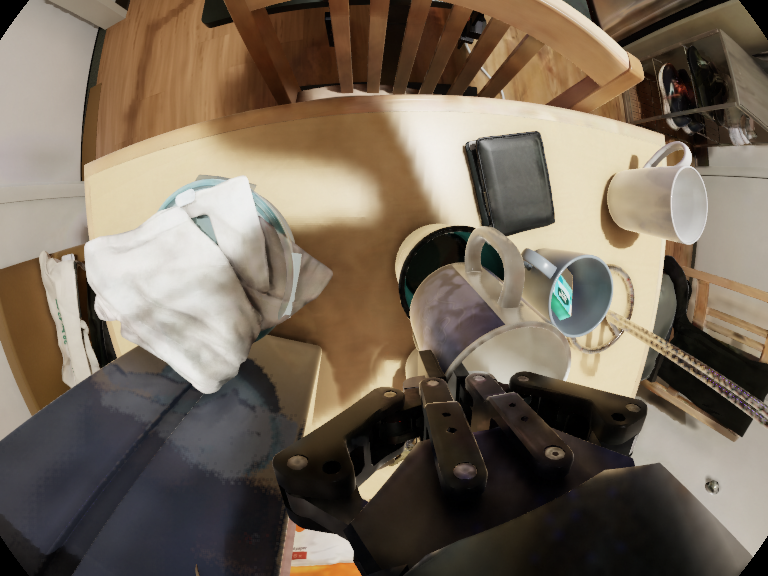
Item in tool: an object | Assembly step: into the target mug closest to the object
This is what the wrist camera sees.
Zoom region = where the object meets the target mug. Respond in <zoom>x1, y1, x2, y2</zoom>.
<zoom>270, 200, 510, 440</zoom>
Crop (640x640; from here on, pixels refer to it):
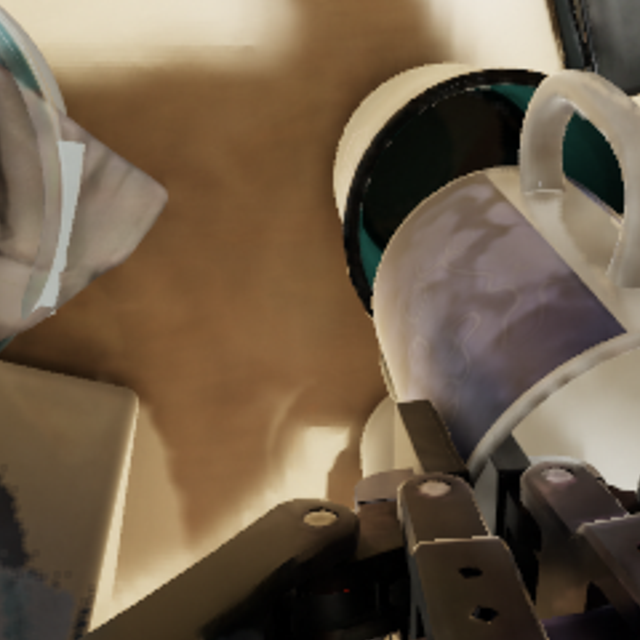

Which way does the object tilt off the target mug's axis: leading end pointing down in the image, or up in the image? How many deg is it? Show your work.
Leading end at (502, 290)
50 mm back along its center line: (564, 385)
If it were straight, that would be at (558, 360)
The difference has a component of 26.7 px down in the image
At about 3.97 px/mm, that's 26.7 / 3.97 = 6.7 mm
Its tail end leans asin(6.7 / 50) = 8° that way, so its leading end points up in the image
Final answer: 8° up

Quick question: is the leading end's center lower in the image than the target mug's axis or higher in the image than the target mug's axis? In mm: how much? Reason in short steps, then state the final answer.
Leading end at (502, 290), target mug at (504, 230)
Gap along the axis ≈ 33.7 mm
Pushed straight in, it lands at (474, 257)
Its miss has a component of 26.1 px down in the image
Scale that way ≈ 3.02 px/mm
Offset = 26.1 / 3.02 = 8.6 mm
Final answer: 8.6 mm lower

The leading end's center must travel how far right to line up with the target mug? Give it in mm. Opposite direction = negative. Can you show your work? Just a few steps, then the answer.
Leading end at (502, 290), target mug at (504, 230)
Gap along the axis ≈ 33.7 mm
Pushed straight in, it lands at (474, 257)
Its miss has a component of 29.0 px left
Scale that way ≈ 2.99 px/mm
Offset = 29.0 / 2.99 = 9.7 mm
Final answer: 9.7

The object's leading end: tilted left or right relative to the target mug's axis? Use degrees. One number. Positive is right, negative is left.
-3

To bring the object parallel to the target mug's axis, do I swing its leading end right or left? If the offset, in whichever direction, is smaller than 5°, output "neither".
neither
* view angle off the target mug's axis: 22°
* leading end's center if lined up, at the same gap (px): (536, 260)
